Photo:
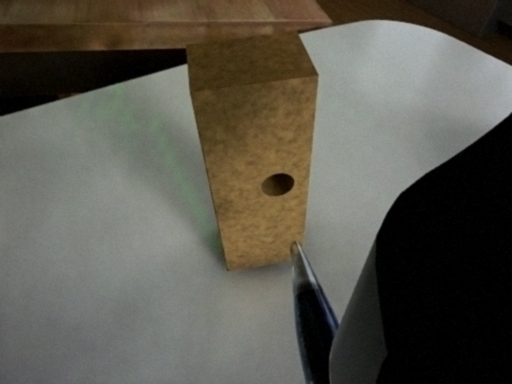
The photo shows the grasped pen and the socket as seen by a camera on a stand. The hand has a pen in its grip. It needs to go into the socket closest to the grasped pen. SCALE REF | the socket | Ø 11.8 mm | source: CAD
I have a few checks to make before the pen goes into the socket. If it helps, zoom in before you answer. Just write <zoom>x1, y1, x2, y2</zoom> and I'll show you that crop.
<zoom>180, 154, 410, 384</zoom>
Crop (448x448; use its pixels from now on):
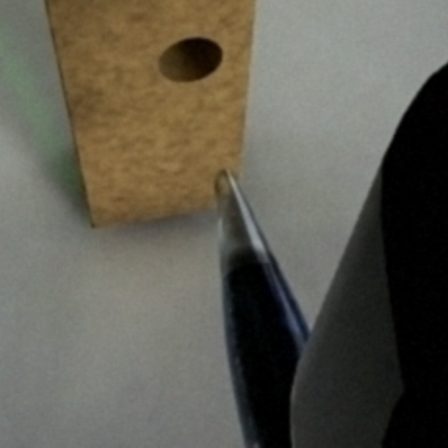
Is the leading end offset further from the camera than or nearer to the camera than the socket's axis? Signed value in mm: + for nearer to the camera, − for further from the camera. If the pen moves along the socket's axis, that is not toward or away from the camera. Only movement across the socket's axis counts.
2.5
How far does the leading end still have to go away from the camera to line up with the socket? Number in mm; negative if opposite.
2.5
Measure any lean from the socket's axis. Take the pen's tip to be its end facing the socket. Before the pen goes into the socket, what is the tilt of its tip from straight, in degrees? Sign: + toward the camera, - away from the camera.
-6.7°
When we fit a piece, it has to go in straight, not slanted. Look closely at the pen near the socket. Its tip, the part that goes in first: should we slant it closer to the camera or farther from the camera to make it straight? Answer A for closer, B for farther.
A
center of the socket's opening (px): x=190, y=60
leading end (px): x=222, y=172
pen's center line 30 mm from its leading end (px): x=272, y=358
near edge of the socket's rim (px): x=184, y=39
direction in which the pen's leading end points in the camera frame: [-0.13, -0.67, 0.73]
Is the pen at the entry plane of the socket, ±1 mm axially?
no
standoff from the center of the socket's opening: 25.8 mm
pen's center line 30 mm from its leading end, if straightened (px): x=276, y=368
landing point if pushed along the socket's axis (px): x=189, y=51
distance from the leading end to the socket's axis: 2.5 mm
